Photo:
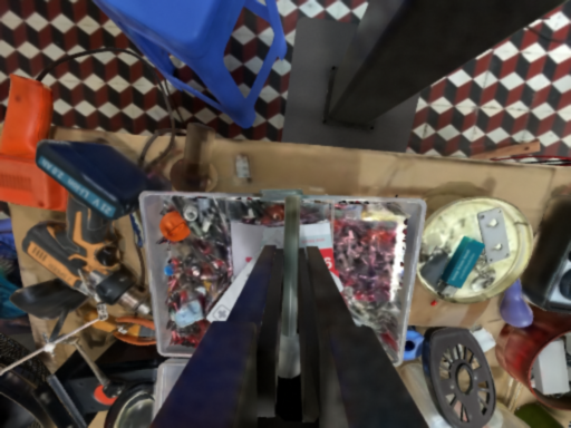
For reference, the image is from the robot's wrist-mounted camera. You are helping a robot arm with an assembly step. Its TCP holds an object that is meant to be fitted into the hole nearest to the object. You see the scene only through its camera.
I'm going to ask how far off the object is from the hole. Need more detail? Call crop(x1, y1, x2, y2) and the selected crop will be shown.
crop(190, 188, 430, 428)
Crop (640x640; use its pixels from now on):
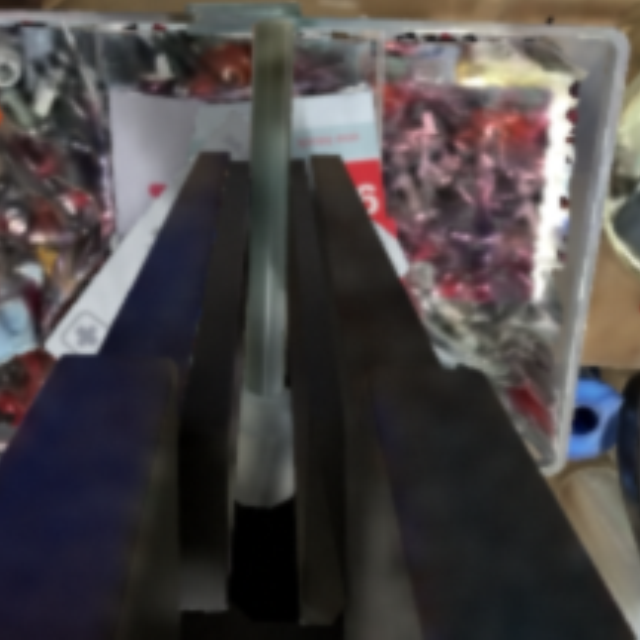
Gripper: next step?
Tilt the object's rear end 8° nearer to the camera, pivoting on its leading end. Move the object 2.4 mm to the right and 4.4 mm nearer to the camera. Then push it straight in.
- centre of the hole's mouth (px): (272, 557)
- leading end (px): (257, 483)
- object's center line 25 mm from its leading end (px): (267, 291)
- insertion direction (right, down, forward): [-0.05, 0.98, 0.20]
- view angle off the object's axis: 50°
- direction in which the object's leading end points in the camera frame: [-0.05, 1.00, 0.05]
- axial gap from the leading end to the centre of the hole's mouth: 5.6 mm
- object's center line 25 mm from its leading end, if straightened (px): (267, 307)
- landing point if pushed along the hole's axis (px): (255, 519)
